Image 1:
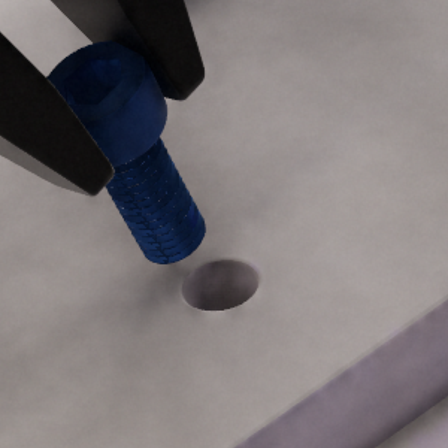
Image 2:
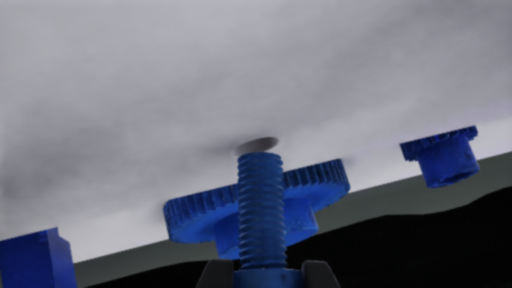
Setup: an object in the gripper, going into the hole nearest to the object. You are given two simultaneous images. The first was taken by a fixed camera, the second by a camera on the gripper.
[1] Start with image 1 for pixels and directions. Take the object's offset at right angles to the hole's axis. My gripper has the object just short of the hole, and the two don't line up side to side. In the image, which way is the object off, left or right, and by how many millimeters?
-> Left, 4.2 mm
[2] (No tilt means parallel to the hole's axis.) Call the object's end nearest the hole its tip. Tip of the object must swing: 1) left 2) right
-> 1
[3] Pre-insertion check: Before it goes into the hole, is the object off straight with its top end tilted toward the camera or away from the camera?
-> Its top end is tilted 8° toward the camera.
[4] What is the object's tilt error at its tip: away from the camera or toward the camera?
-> The tip is off by 8° away from the camera.
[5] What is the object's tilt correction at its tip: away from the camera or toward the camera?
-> The tip needs 8° toward the camera.
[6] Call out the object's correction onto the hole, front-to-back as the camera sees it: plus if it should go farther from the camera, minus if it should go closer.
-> -4.8 mm
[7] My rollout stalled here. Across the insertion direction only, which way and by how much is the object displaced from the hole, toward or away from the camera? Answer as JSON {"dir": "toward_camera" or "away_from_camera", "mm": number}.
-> {"dir": "away_from_camera", "mm": 4.8}
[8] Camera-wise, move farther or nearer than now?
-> Nearer
